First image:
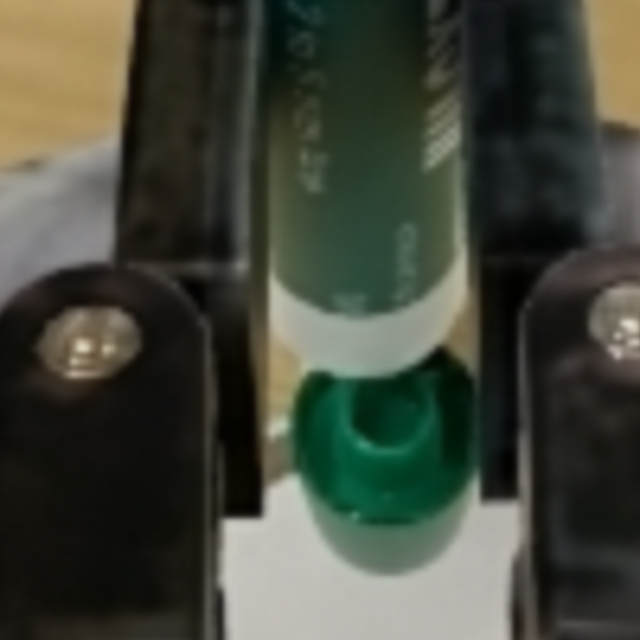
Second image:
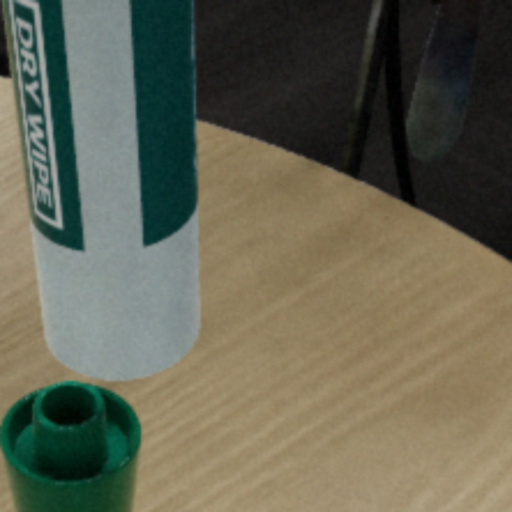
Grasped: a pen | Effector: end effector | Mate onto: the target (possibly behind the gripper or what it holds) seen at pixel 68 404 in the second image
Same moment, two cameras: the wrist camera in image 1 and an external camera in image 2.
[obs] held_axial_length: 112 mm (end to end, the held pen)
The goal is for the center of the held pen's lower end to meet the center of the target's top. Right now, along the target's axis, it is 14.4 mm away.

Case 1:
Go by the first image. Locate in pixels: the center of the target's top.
[388, 407]
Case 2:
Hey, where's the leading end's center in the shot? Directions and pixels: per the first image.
[363, 280]
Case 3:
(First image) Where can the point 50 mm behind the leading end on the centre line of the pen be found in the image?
[357, 65]
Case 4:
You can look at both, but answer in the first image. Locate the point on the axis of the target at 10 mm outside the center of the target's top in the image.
[387, 370]
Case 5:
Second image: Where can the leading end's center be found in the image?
[122, 329]
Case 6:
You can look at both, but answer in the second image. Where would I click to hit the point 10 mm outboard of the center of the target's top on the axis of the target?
[65, 347]
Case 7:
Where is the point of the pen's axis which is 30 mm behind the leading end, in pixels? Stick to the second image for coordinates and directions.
[104, 93]
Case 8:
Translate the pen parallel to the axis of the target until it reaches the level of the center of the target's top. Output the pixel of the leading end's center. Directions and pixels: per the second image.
[122, 415]
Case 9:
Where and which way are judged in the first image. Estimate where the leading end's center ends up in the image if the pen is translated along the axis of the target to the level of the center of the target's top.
[364, 337]
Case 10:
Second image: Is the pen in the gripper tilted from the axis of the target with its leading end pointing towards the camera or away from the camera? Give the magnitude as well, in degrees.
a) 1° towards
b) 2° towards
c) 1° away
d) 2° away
b
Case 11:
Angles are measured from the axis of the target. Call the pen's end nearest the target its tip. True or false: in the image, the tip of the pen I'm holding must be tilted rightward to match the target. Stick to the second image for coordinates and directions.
False
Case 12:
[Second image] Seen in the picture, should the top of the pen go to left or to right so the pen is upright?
right
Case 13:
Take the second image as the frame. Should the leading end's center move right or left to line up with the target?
Left
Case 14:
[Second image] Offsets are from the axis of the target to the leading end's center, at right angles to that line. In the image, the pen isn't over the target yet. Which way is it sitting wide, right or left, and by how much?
Right, 6.9 mm
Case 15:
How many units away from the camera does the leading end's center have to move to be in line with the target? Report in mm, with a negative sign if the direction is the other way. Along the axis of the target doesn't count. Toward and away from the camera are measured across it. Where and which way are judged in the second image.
2.2
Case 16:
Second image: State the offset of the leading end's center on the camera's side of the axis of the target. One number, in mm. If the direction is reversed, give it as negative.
2.2
